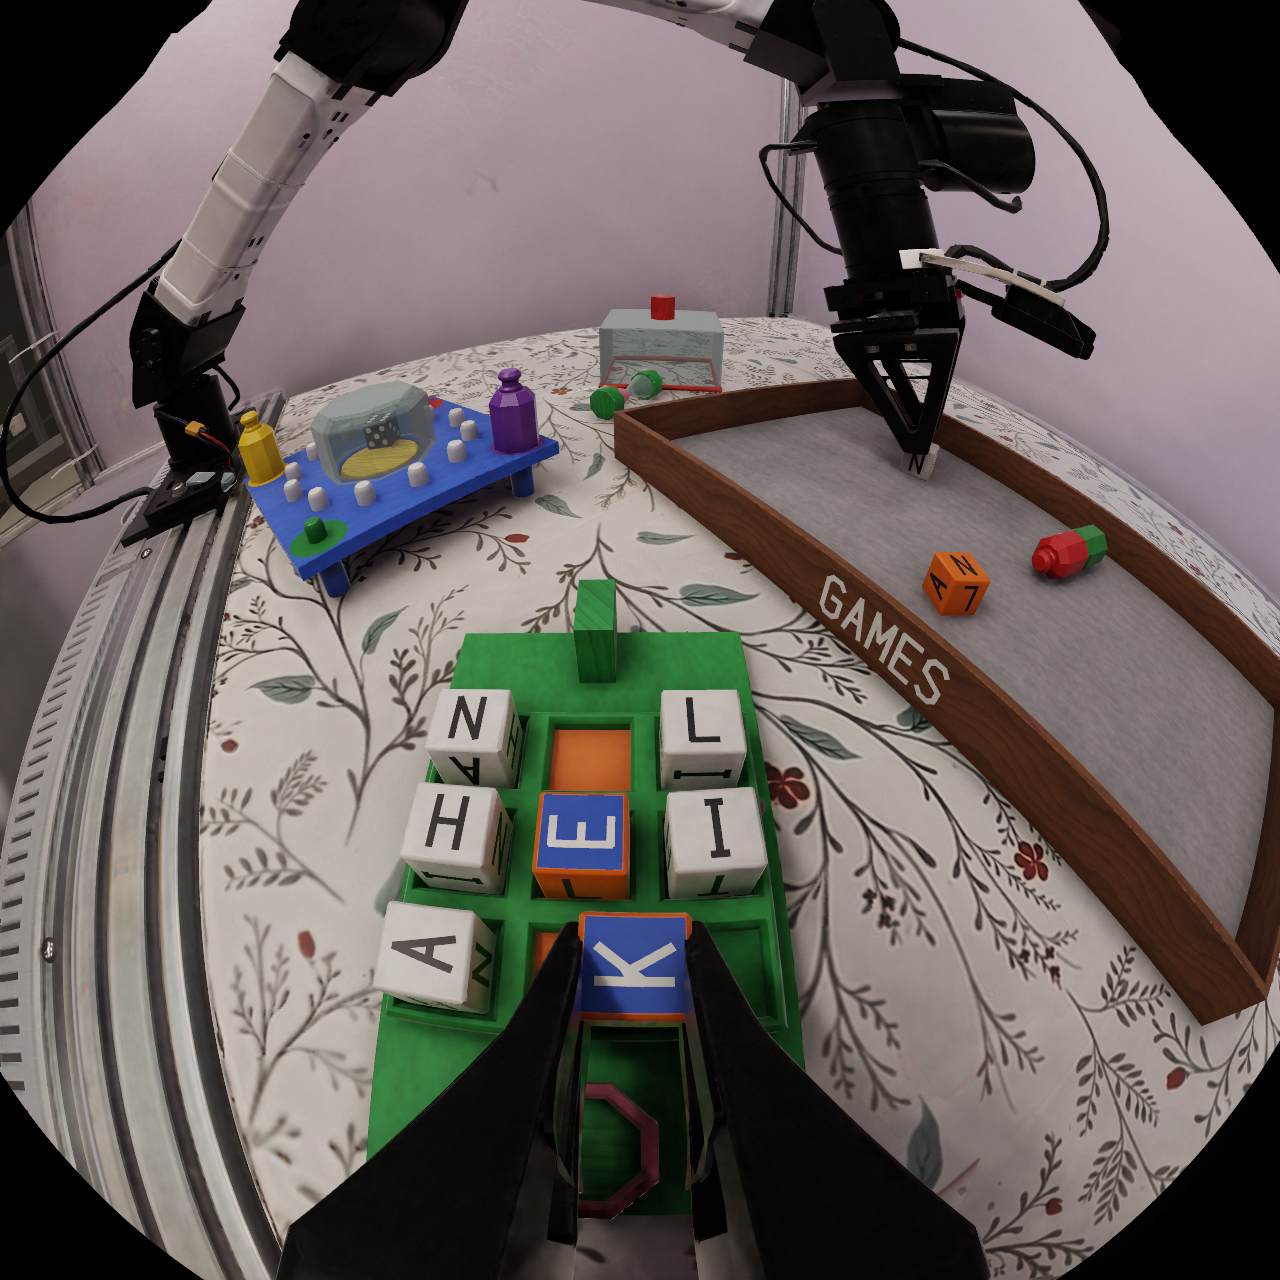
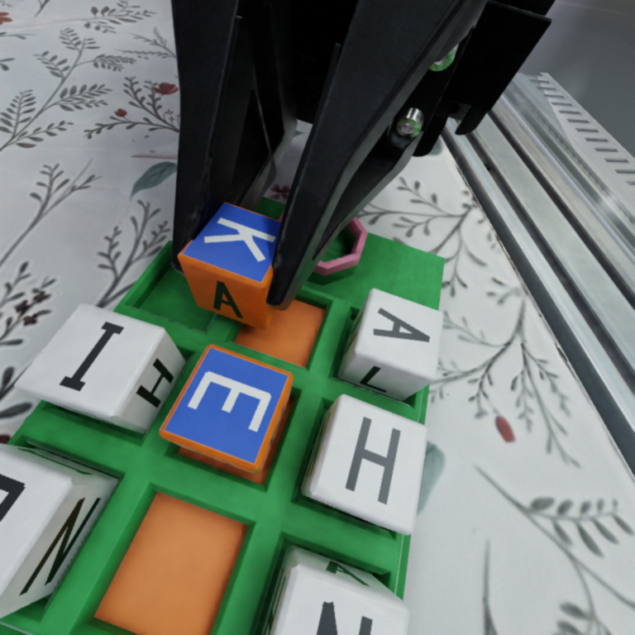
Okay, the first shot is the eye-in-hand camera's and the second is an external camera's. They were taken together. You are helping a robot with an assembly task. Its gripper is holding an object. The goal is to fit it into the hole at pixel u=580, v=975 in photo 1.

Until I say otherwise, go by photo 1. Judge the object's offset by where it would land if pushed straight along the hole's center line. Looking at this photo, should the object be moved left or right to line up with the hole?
It should be moved left.

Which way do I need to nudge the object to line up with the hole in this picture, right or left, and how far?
Left, 11.5 mm

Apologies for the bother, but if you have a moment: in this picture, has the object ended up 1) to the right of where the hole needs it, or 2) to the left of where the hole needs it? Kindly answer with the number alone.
1

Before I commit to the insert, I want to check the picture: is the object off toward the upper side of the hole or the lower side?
It's off toward the lower side in the picture.

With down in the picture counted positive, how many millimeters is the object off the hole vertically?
1.9 mm

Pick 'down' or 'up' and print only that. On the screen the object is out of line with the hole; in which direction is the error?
down
